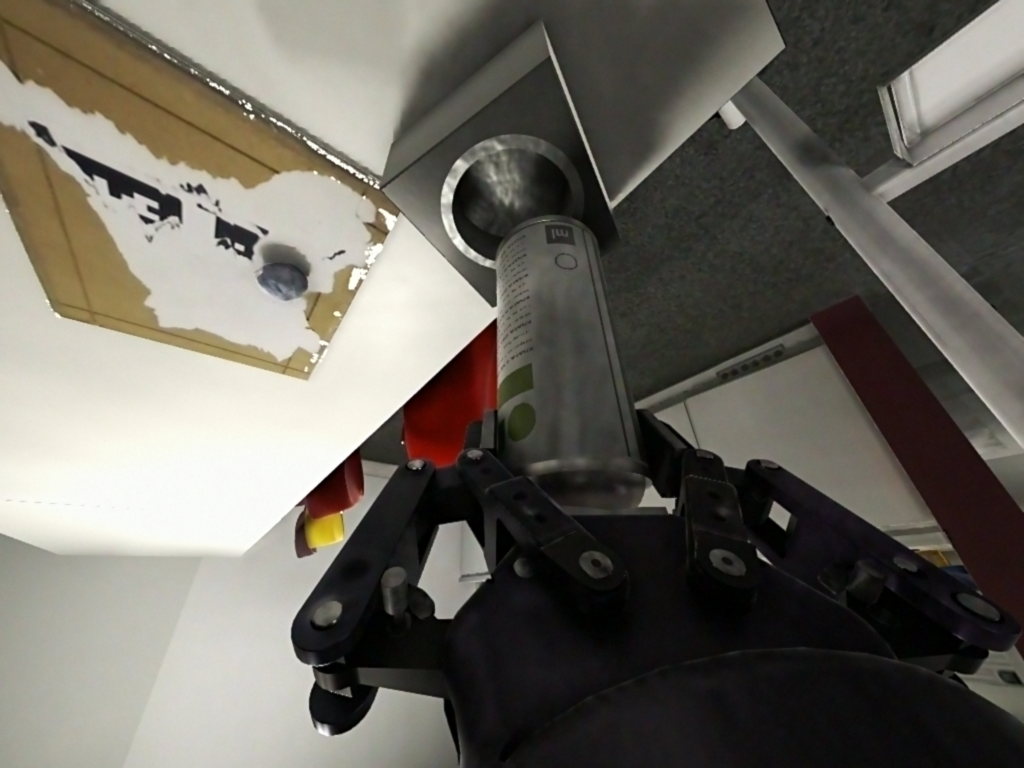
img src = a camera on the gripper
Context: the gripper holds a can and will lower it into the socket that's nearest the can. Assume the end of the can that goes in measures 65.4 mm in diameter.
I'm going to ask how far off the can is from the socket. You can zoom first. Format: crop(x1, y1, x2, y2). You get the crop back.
crop(250, 0, 850, 600)
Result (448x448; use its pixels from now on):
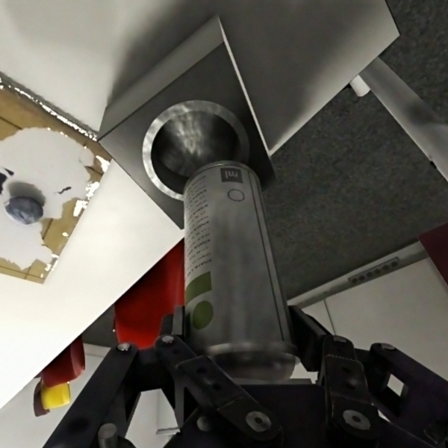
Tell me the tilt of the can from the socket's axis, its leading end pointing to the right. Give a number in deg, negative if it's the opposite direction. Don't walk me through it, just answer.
1
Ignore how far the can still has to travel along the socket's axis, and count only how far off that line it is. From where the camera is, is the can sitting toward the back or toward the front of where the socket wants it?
back
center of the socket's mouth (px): [196, 160]
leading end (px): [221, 196]
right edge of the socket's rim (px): [241, 153]
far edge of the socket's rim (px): [201, 196]
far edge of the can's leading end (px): [223, 223]
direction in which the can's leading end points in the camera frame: [-0.03, -0.86, 0.51]
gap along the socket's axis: 9.1 mm
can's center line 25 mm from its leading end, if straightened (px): [224, 217]
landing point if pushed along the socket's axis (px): [220, 189]
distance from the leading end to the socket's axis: 34.8 mm
